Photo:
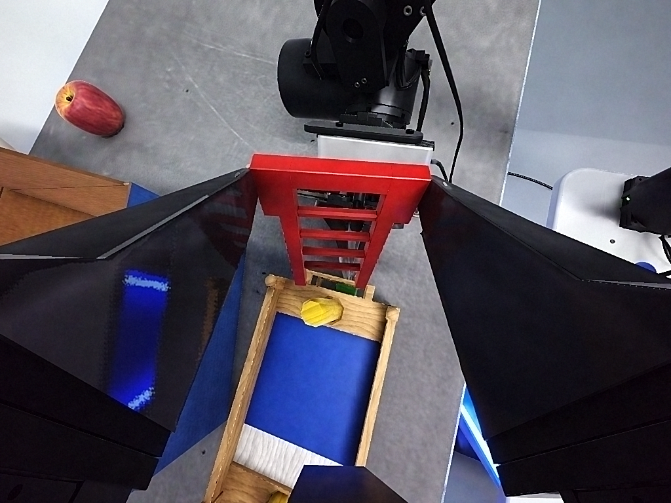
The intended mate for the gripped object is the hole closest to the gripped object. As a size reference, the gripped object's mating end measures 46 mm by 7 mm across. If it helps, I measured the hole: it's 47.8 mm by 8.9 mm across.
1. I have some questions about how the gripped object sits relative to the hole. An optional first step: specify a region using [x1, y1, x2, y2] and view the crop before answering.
[110, 170, 380, 440]
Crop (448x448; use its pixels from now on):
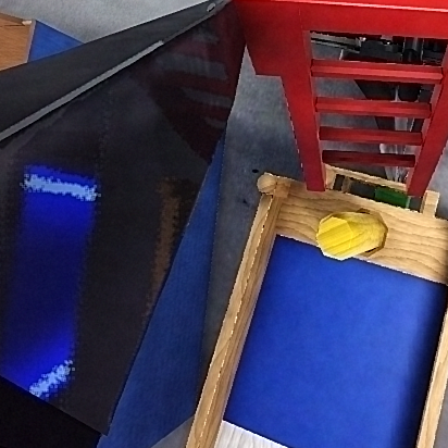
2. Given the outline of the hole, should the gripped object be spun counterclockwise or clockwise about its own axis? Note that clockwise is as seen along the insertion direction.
clockwise
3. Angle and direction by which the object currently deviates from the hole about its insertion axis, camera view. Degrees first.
13.9° counterclockwise
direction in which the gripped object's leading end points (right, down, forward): [-0.05, 0.50, 0.87]
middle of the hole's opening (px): (375, 190)
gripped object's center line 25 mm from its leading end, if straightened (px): (351, 185)
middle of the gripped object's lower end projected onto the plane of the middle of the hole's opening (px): (380, 195)
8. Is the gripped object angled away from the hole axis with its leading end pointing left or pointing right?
left
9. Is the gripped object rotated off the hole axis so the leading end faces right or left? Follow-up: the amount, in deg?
12.8 degrees left
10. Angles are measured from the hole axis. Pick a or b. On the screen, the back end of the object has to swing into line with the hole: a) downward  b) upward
a
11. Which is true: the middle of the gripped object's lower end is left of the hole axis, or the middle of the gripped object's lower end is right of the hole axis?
right
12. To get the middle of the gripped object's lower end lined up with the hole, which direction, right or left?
left
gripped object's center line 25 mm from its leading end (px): (368, 163)
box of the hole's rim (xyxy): [328, 171, 424, 211]
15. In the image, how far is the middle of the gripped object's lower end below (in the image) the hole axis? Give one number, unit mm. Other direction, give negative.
+2.4
